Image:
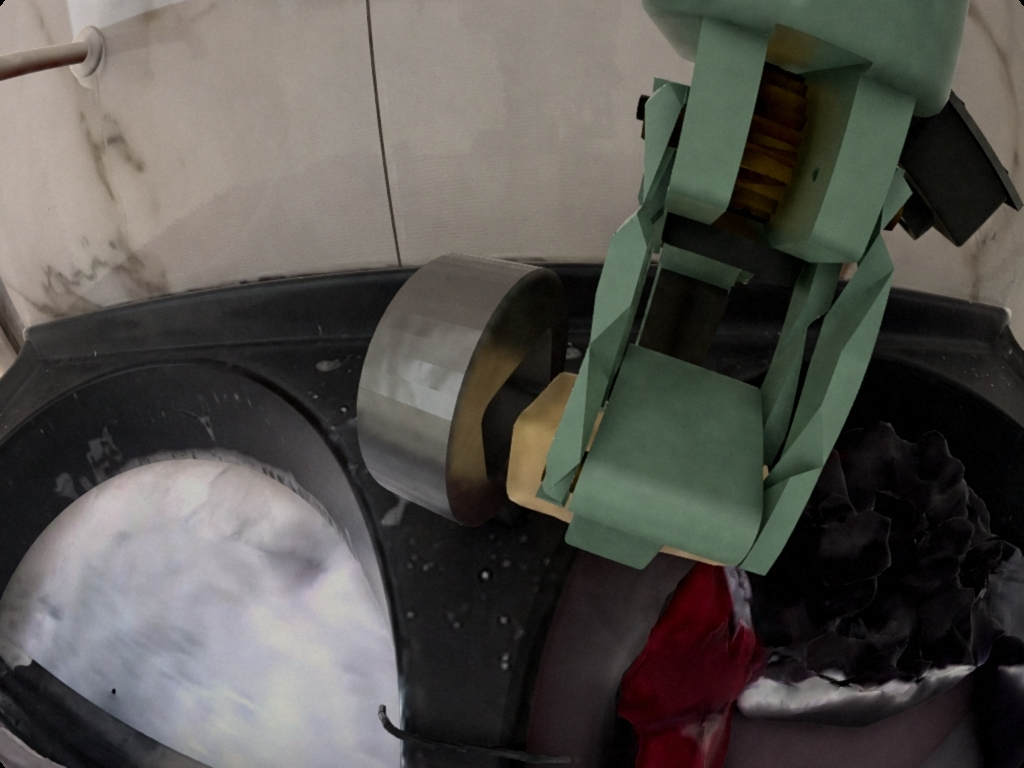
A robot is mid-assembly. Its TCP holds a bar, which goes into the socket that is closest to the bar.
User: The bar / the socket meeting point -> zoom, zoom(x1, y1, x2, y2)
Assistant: zoom(360, 280, 670, 590)
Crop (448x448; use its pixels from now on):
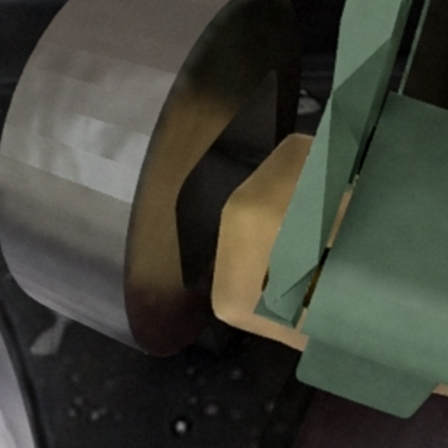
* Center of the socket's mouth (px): (233, 176)
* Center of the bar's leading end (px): (249, 214)
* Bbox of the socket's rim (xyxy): [172, 59, 278, 301]
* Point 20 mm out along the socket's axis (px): (321, 204)
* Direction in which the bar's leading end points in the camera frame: [-0.92, -0.25, 0.32]
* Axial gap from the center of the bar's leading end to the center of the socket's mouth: 0.0039 m
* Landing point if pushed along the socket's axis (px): (233, 209)
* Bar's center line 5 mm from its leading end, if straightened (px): (270, 221)
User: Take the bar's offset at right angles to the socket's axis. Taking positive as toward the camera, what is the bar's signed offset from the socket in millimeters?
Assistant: -7.3 mm
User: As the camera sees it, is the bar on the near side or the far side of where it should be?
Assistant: the far side
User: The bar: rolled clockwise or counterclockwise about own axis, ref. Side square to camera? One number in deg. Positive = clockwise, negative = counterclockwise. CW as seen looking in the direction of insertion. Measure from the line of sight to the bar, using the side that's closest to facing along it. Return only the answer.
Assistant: -30
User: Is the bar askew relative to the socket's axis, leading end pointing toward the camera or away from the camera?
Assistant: Toward
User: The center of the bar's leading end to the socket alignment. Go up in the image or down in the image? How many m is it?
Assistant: Up, 0.0068 m
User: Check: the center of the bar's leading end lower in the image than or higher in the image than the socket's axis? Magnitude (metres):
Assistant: Lower, 0.0068 m
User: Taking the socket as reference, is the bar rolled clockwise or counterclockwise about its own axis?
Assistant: Clockwise
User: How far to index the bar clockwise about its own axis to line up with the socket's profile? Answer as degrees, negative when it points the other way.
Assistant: -19
